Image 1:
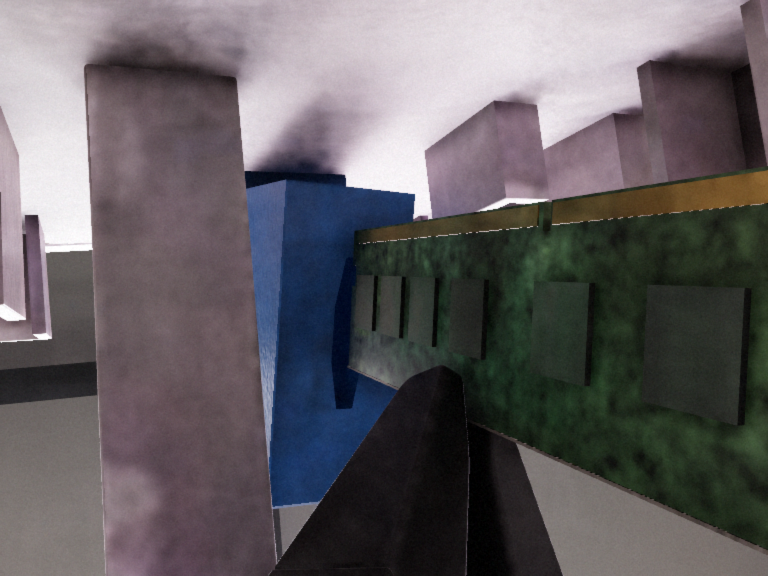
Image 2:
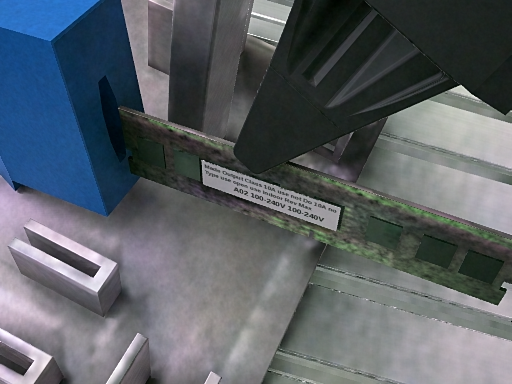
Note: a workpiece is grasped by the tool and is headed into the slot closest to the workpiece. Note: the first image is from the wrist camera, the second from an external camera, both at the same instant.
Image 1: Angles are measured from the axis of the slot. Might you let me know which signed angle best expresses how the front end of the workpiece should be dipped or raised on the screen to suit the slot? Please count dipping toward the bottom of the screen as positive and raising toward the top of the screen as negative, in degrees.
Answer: -3°

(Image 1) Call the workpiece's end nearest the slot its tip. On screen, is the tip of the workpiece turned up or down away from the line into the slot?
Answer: down

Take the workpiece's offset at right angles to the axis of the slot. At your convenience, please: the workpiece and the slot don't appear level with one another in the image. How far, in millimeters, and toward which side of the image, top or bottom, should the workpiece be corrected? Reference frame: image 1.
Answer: Toward the bottom, 7.9 mm

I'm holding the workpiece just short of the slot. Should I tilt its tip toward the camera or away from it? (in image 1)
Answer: Toward the camera.

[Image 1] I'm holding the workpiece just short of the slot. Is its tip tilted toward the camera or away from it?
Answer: Away from the camera.

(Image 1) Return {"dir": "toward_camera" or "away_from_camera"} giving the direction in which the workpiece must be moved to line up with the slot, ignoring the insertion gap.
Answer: {"dir": "away_from_camera"}

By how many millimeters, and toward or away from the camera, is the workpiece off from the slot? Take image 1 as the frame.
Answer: 3.0 mm toward the camera.

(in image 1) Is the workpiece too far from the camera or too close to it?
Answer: Too close to the camera, by 3.0 mm.
